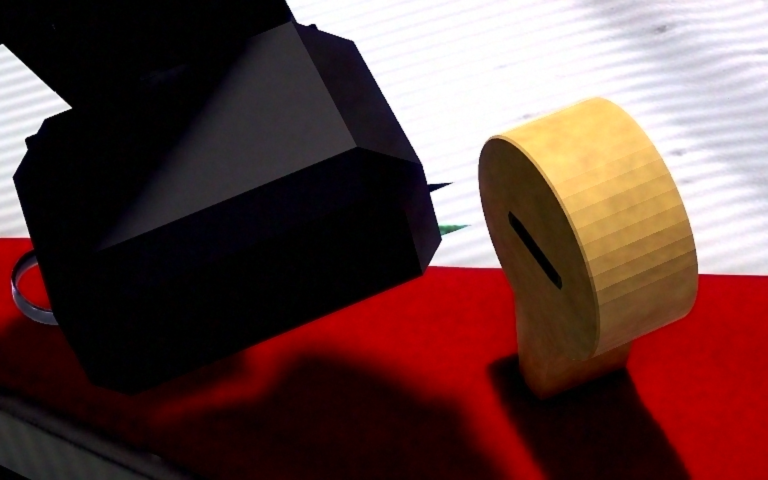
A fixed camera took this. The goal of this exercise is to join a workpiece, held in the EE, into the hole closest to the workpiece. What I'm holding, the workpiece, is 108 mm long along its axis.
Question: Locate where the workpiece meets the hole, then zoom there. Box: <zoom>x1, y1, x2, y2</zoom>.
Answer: <zoom>380, 80, 640, 340</zoom>
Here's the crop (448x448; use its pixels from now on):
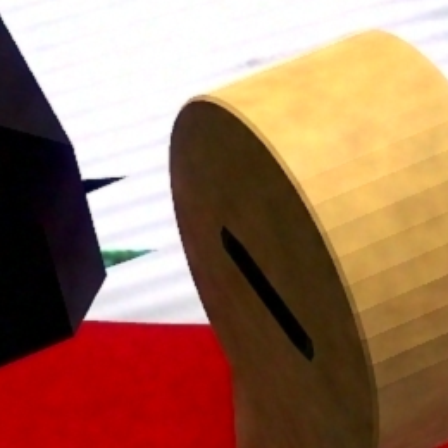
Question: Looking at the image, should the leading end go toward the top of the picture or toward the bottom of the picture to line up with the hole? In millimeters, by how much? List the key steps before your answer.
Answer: Leading end at (146, 211), hole at (266, 292)
Gap along the axis ≈ 8.4 mm
Pushed straight in, it lands at (199, 190)
Its miss has a component of 120.1 px toward the top of the picture
Scale that way ≈ 7.26 px/mm
Offset = 120.1 / 7.26 = 16.5 mm
Final answer: Down, 16.5 mm
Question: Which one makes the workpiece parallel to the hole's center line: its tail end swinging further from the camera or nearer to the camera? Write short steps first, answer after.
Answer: Leading end at (146, 211)
10 mm back along its center line: (79, 225)
If it were straight, that would be at (82, 237)
The difference has a component of 0.8 px nearer to the camera
At about 2.08 px/mm, that's 0.8 / 2.08 = 0.4 mm
Its tail end leans asin(0.4 / 10) = 2° that way, so its leading end points further from the camera
Final answer: Further
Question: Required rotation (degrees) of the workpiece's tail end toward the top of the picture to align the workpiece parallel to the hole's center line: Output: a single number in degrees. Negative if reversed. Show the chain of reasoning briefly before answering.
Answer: Leading end at (146, 211)
10 mm back along its center line: (79, 225)
If it were straight, that would be at (82, 237)
The difference has a component of 12.6 px toward the top of the picture
At about 7.26 px/mm, that's 12.6 / 7.26 = 1.7 mm
Its tail end leans asin(1.7 / 10) = 10° that way, so its leading end points toward the bottom of the picture
Final answer: -10
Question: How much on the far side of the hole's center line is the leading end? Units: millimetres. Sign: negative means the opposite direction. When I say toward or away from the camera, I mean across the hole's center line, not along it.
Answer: +9.5
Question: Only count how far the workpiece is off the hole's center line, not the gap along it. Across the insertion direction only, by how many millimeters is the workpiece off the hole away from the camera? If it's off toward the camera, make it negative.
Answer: +9.5 mm
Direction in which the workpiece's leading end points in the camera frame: [0.94, -0.19, 0.29]
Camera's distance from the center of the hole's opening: 39.4 cm
